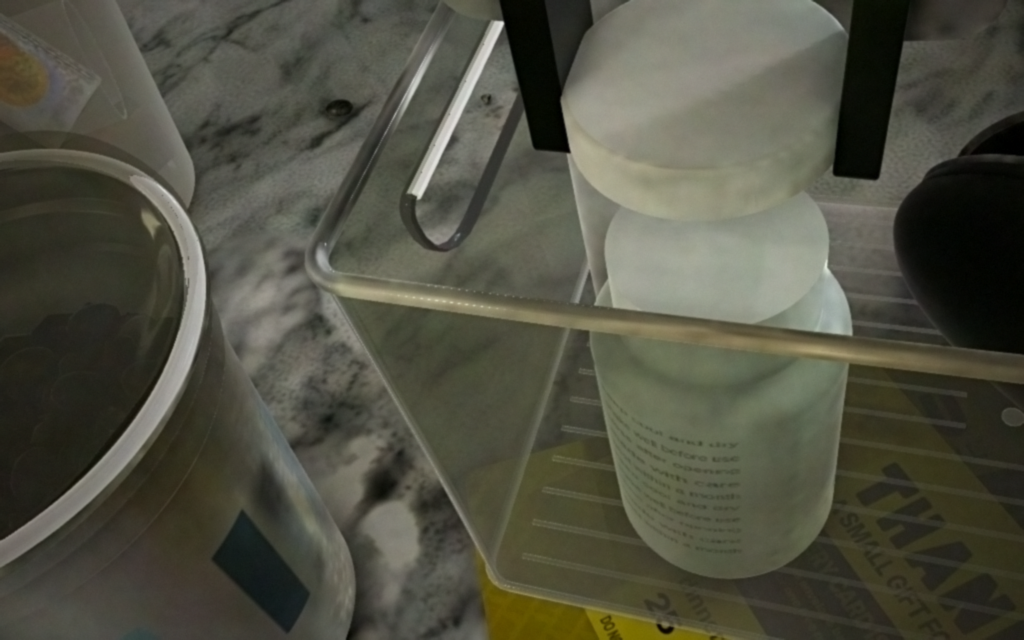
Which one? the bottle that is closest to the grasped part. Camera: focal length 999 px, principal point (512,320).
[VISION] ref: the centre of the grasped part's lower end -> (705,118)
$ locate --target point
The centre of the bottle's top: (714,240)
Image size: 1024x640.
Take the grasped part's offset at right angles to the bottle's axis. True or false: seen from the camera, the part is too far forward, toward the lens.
False
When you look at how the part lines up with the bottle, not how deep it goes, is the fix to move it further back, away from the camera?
No
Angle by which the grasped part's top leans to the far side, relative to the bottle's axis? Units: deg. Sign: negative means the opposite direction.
-0.4
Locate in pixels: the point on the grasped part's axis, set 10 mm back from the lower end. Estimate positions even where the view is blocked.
(703,71)
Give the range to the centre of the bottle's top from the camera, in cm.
18.8 cm
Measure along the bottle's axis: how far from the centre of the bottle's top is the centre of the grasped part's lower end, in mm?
25.1 mm
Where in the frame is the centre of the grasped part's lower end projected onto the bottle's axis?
(708,139)
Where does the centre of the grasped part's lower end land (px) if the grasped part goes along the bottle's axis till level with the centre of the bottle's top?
(711,219)
